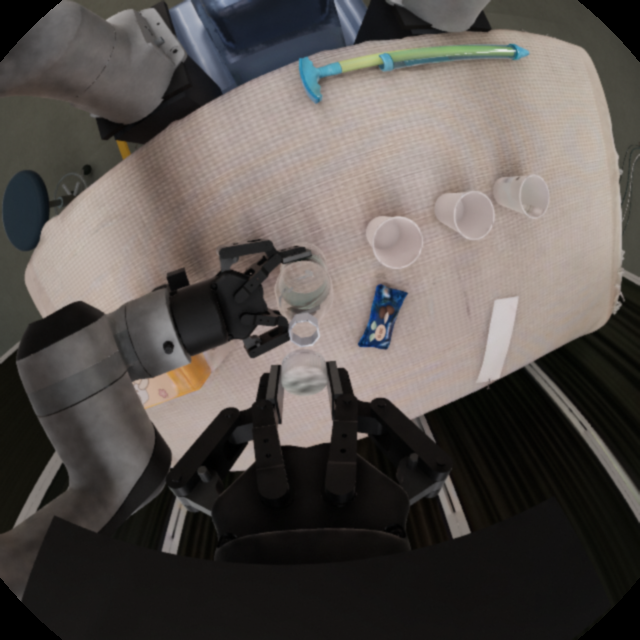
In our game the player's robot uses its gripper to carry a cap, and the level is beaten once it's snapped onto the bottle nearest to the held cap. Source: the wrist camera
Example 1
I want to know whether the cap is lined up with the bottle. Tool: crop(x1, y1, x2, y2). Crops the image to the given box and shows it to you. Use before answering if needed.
crop(250, 310, 350, 410)
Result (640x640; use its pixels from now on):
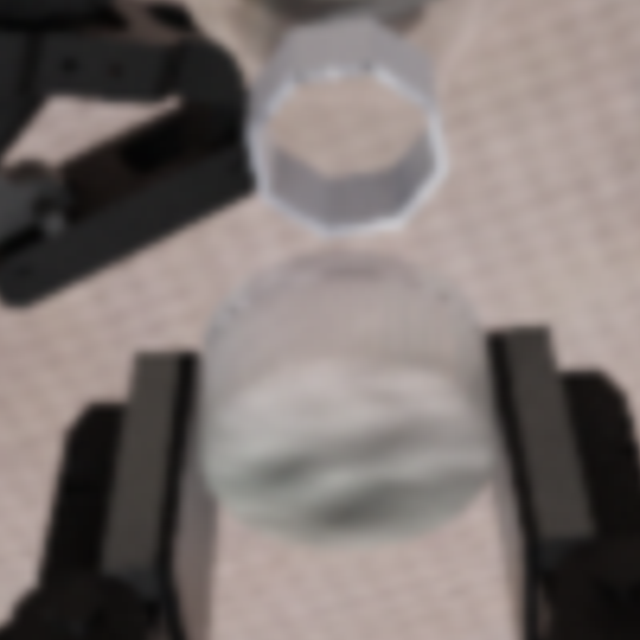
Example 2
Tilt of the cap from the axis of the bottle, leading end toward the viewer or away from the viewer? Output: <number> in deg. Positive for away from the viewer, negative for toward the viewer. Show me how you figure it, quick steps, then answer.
If it were straight, the cap would be seen about 36° from end-on
It's seen about 48° from end-on
Its back end leans 48 - 36 = 12° away from the viewer, so its leading end points toward the viewer
So: -12
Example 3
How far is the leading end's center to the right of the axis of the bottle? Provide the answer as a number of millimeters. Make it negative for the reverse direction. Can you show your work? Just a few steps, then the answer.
Leading end at [344, 349], bottle at [347, 152]
Gap along the axis ≈ 36.7 mm
Pushed straight on, it lands at [344, 181]
Its miss has a component of 2.5 px to the left
Scale that way ≈ 7.85 px/mm
Offset = 2.5 / 7.85 = 0.3 mm
So: -0.3
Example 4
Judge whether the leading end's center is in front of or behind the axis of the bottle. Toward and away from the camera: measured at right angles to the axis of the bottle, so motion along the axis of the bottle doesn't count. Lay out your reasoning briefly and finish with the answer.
Leading end at [344, 349], bottle at [347, 152]
Gap along the axis ≈ 36.7 mm
Pushed straight on, it lands at [344, 181]
Its miss has a component of 28.5 px away from the viewer
Scale that way ≈ 6.79 px/mm
Offset = 28.5 / 6.79 = 4.2 mm
So: behind
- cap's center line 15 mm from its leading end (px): [348, 455]
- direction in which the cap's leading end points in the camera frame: [-0.07, -0.63, 0.77]
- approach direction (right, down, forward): [-0.05, -0.45, 0.89]
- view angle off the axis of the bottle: 30°
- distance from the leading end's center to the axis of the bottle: 4.2 mm
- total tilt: 12°
